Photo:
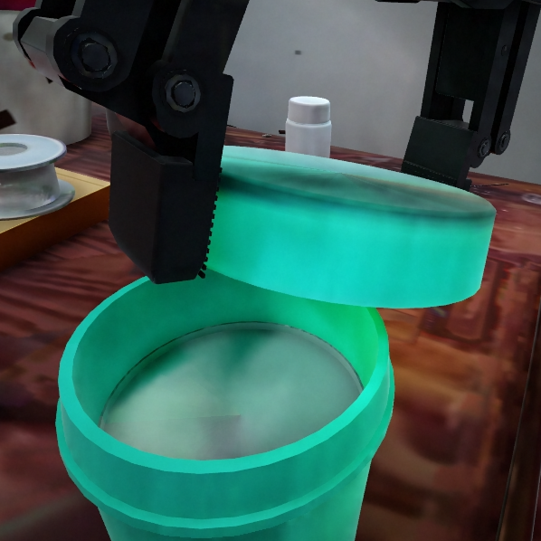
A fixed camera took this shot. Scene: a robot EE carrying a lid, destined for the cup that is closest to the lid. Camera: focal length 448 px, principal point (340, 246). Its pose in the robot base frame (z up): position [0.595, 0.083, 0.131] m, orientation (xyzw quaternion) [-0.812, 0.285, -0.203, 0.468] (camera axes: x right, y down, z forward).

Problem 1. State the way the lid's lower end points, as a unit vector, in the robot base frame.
[-0.23, -0.09, -0.97]
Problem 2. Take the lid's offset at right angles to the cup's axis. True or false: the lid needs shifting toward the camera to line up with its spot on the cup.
True
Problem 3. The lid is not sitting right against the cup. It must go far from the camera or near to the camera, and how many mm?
Near to the camera, by 16.7 mm.
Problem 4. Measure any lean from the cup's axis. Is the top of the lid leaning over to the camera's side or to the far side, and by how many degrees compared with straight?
To the far side, 12 degrees.
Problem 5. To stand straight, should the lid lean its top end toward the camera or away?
toward
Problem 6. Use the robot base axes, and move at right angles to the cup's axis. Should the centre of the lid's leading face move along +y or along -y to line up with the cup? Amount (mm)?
3.0 mm -y
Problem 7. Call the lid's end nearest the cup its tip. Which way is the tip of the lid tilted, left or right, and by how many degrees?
Left, 8 degrees
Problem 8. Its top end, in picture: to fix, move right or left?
left
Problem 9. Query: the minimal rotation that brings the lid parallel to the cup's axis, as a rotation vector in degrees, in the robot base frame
[5, -13, 0]
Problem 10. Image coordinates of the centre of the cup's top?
(235, 331)
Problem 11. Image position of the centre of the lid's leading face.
(327, 243)
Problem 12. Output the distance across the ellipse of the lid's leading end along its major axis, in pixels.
318
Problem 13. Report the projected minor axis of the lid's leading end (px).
88
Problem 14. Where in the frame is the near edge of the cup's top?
(213, 476)
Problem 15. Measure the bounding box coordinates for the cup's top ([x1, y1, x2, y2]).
[56, 255, 388, 475]
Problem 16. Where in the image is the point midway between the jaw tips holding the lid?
(321, 248)
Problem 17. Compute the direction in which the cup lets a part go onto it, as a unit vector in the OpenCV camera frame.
[-0.06, 0.88, 0.48]
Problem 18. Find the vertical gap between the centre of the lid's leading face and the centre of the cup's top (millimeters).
10.5
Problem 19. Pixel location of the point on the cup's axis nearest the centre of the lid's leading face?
(232, 286)
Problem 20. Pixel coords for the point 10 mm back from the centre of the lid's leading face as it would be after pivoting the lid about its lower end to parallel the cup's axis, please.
(330, 200)
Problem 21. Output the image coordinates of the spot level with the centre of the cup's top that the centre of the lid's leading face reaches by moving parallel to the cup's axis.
(325, 283)
